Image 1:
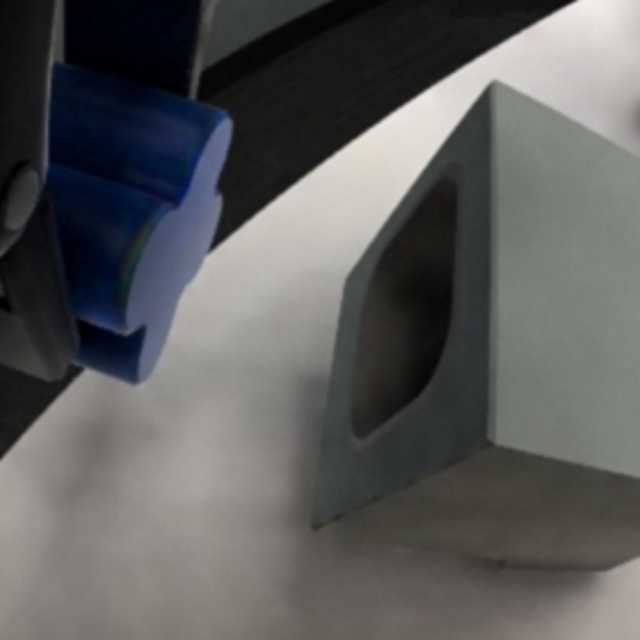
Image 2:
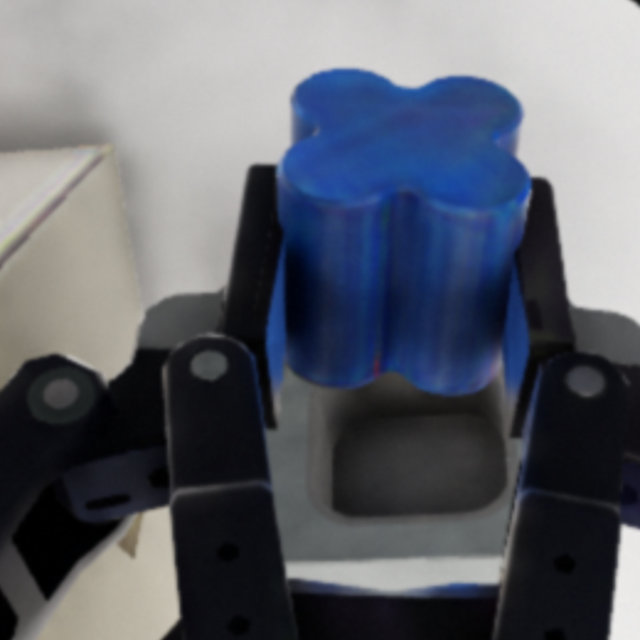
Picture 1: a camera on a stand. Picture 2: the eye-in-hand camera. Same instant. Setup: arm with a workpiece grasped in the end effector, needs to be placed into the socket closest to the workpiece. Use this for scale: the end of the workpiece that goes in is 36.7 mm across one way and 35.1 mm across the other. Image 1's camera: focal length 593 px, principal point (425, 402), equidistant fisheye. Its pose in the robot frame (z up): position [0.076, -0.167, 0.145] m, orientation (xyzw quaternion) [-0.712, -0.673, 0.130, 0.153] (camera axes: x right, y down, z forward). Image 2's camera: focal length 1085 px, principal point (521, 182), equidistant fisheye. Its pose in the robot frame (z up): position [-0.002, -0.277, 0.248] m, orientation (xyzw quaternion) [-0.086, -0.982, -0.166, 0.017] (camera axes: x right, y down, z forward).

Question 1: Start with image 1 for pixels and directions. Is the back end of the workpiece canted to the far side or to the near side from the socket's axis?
far side
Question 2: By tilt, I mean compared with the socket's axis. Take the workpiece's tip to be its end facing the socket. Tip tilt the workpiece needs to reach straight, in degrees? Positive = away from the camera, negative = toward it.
+9.3°
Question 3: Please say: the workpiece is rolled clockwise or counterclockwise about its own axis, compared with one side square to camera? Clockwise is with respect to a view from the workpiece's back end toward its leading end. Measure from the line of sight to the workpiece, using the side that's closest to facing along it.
counterclockwise
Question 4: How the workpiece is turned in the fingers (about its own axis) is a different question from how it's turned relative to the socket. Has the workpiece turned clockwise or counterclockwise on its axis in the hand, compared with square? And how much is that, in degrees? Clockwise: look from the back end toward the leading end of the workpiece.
0.7° clockwise
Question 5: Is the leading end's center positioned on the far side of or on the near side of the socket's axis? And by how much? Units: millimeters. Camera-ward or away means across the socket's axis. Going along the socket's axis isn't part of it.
1.8 mm to the far side
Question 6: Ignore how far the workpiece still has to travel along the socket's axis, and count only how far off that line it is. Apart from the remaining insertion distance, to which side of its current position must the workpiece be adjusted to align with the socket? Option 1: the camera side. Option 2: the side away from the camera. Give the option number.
1
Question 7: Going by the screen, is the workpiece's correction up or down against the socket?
The correction is up on the screen.
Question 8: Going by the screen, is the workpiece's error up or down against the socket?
The error is down on the screen.
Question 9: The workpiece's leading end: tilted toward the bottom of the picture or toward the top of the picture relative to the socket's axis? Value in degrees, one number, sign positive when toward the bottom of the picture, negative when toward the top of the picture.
3.3
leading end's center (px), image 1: (181, 252)
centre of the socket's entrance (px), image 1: (399, 308)
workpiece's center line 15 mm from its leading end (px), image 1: (94, 223)
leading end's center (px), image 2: (392, 319)
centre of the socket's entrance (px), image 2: (410, 435)
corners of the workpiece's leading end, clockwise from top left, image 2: (297, 246), (493, 256), (502, 400), (277, 390)
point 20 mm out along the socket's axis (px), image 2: (400, 377)
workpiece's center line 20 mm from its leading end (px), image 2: (398, 232)
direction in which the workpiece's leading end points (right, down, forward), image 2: [-0.12, 0.78, 0.61]
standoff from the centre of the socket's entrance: 34.3 mm
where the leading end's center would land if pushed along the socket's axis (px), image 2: (410, 426)
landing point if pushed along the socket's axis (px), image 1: (393, 314)
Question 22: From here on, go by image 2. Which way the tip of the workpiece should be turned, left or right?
It should be turned to the right.
